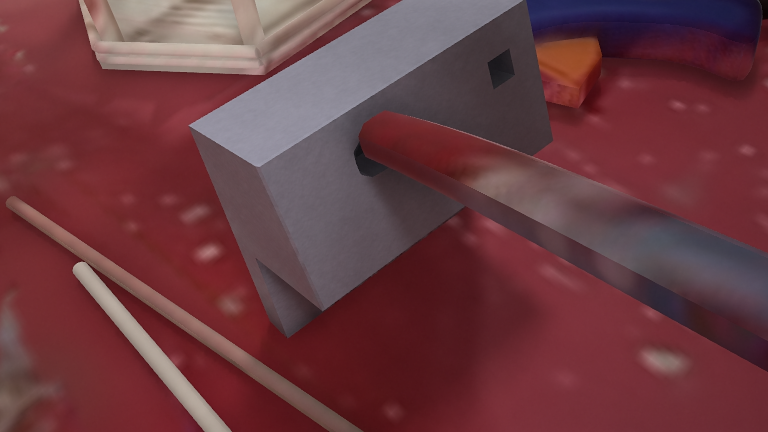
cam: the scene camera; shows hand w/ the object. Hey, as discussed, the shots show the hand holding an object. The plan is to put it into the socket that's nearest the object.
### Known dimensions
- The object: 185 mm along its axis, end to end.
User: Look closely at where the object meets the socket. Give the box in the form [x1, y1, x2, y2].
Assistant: [240, 0, 500, 260]
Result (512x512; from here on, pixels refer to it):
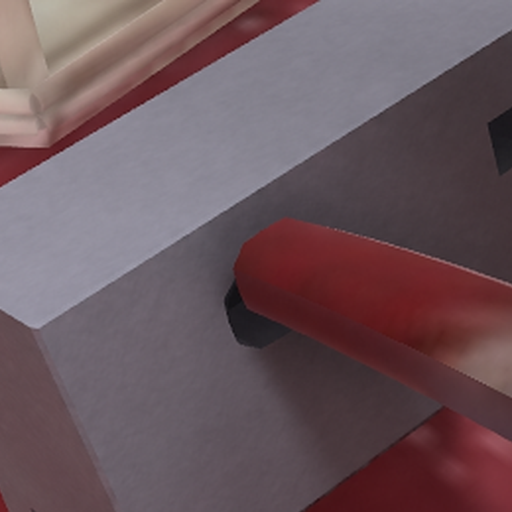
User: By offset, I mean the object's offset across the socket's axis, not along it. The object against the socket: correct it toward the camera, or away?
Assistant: away
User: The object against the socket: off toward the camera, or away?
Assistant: toward the camera
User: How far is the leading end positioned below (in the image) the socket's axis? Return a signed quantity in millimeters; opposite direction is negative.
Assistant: -3.0
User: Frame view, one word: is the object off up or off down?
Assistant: up
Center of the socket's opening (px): (274, 296)
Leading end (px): (275, 263)
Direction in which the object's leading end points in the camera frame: [-0.58, -0.33, 0.75]
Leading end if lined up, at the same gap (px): (307, 312)
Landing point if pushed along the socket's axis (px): (241, 249)
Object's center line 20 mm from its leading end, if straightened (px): (409, 322)
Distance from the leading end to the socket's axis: 6.9 mm
